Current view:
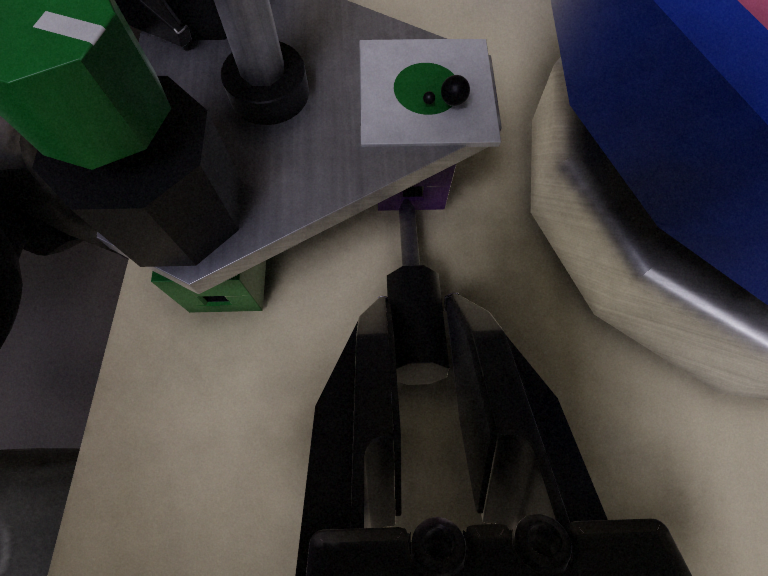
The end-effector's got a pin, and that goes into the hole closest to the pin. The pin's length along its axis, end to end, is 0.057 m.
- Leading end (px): (406, 200)
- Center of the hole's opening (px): (413, 193)
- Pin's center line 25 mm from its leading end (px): (411, 266)
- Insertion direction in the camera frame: [-0.02, -0.93, 0.36]
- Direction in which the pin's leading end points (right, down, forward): [-0.03, -0.84, 0.54]
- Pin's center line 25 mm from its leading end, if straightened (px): (409, 275)
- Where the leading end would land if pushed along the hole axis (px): (405, 197)
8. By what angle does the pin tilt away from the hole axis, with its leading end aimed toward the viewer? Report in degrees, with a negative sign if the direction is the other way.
-11
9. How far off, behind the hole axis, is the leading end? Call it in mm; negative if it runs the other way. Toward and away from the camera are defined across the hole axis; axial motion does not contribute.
2.2
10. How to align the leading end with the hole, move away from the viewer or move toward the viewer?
Toward
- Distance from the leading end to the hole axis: 3.2 mm
